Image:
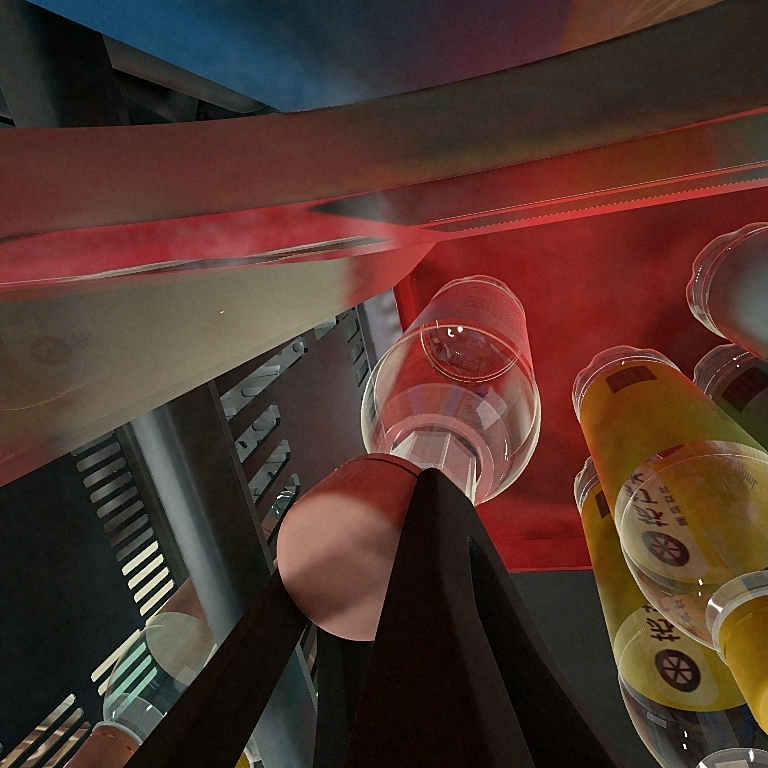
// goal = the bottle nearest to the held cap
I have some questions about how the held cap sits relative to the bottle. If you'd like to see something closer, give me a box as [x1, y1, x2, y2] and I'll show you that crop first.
[290, 340, 540, 590]
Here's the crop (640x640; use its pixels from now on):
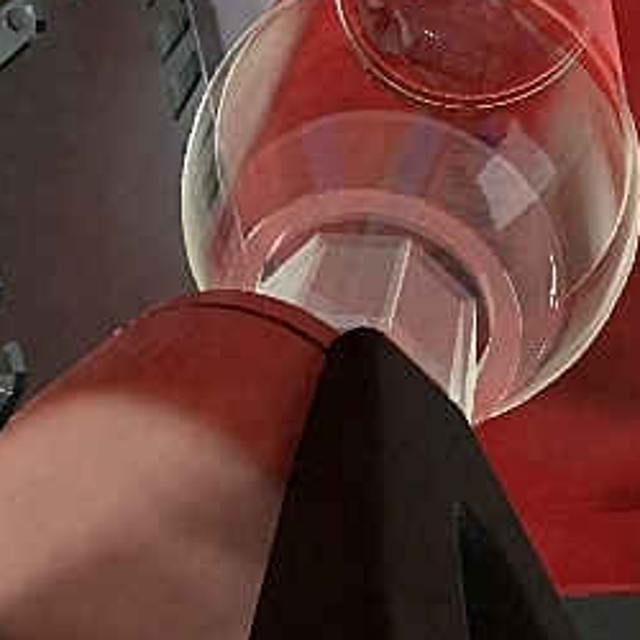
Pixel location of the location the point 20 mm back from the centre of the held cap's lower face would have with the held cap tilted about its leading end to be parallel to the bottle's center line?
x=174, y=630
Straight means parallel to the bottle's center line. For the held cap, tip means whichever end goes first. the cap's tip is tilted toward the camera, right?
no
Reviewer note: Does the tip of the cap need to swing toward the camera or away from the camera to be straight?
The tip needs to swing 7° toward the camera.
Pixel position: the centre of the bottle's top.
x=340, y=424
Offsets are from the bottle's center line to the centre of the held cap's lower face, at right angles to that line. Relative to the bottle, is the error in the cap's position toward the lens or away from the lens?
Toward the lens
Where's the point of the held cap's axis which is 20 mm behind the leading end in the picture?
x=140, y=584
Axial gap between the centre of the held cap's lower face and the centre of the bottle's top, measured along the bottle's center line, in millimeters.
12.5 mm
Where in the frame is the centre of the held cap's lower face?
x=241, y=461
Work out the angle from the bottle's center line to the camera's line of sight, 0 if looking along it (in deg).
34°
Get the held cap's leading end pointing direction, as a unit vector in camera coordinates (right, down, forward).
[0.34, -0.17, 0.92]
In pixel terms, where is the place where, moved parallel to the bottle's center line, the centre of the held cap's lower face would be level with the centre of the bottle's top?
x=272, y=382
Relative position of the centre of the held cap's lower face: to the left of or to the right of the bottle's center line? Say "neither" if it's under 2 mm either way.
left
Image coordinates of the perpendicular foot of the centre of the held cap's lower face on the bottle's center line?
x=316, y=507
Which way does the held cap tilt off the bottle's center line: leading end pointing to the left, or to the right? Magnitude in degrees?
right, 9°
